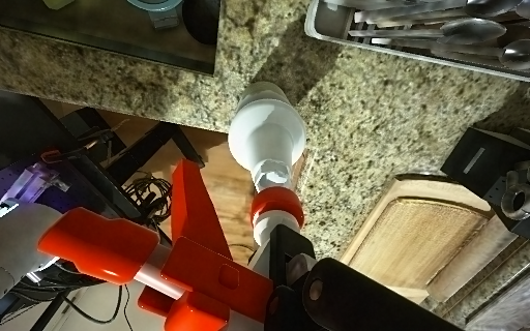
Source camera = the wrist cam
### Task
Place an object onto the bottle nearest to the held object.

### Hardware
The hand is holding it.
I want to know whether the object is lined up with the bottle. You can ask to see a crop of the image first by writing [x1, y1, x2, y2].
[230, 140, 340, 250]
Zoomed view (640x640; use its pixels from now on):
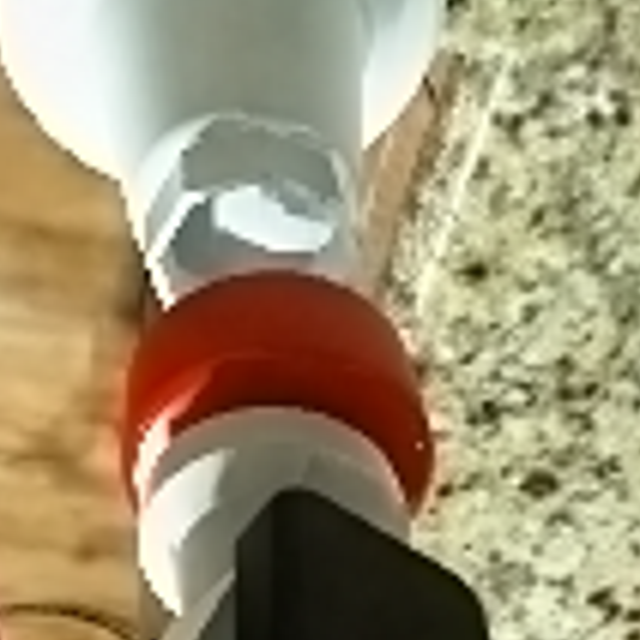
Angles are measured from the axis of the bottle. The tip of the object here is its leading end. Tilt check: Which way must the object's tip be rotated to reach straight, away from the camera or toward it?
The tip must be rotated 4.6° toward the camera.
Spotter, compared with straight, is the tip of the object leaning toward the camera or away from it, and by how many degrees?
Away from the camera, 4.6°
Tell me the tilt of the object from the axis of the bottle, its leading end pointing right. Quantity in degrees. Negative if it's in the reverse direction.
1.0
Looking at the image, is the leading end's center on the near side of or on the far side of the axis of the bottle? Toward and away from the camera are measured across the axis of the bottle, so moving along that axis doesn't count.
far side
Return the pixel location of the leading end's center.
(269,395)
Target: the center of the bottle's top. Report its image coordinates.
(255,264)
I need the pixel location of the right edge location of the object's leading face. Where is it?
(414,378)
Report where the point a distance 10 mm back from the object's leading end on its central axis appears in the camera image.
(275,450)
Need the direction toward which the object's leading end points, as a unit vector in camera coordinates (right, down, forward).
[-0.01, -0.41, 0.91]
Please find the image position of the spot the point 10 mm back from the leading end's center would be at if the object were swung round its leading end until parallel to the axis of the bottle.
(278,456)
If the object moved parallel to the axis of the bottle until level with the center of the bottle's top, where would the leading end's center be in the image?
(256,294)
